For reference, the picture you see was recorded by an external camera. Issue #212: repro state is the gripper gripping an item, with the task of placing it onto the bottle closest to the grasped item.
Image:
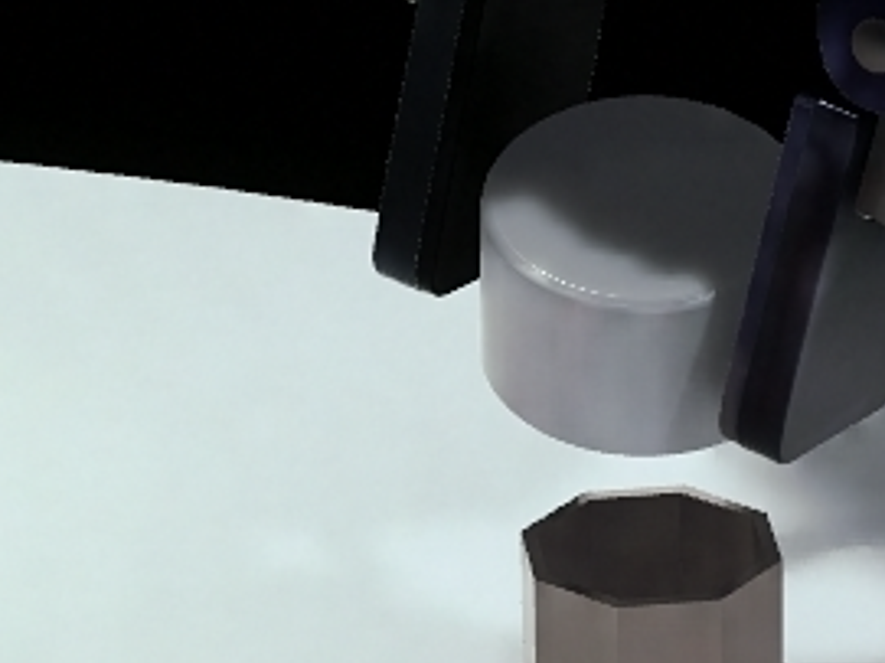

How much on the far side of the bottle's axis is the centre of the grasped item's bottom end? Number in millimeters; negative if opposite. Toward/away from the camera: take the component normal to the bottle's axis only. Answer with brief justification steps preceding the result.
Bottom at (644, 344), bottle at (650, 544)
Gap along the axis ≈ 20.6 mm
Pushed straight on, it lands at (648, 542)
Its miss has a component of 2.3 px to the far side
Scale that way ≈ 5.14 px/mm
Offset = 2.3 / 5.14 = 0.4 mm
Answer: +0.4
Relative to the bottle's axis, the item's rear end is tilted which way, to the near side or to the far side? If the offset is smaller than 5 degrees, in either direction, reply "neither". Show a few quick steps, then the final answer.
If it were straight, the item would be seen about 63° from end-on
It's seen about 48° from end-on
Its rear end leans 63 - 48 = 15° to the near side, so its bottom points to the far side
Answer: near side
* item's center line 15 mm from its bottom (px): (644, 221)
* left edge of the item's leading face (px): (479, 345)
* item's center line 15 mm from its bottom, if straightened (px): (641, 197)
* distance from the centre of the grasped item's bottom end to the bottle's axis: 0.5 mm
